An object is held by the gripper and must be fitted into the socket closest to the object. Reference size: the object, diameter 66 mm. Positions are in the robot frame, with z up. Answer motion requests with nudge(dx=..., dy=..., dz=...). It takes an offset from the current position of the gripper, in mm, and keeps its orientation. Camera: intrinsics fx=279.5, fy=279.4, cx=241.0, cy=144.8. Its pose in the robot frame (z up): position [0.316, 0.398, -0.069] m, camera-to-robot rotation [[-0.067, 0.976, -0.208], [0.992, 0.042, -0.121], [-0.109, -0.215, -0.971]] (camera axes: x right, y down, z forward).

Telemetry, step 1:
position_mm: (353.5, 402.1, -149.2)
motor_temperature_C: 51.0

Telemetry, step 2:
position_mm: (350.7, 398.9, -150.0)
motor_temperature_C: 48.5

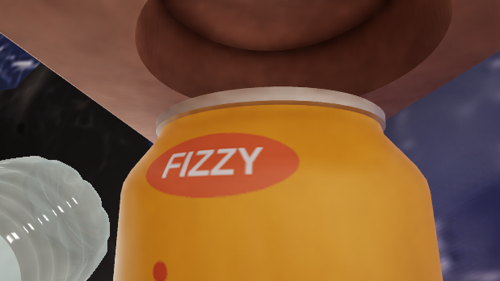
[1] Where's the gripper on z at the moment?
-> -150.0
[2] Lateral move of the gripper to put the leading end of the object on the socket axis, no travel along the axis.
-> nudge(dx=-0.3, dy=4.1, dz=5.8)
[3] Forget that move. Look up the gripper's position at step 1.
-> (353.5, 402.1, -149.2)
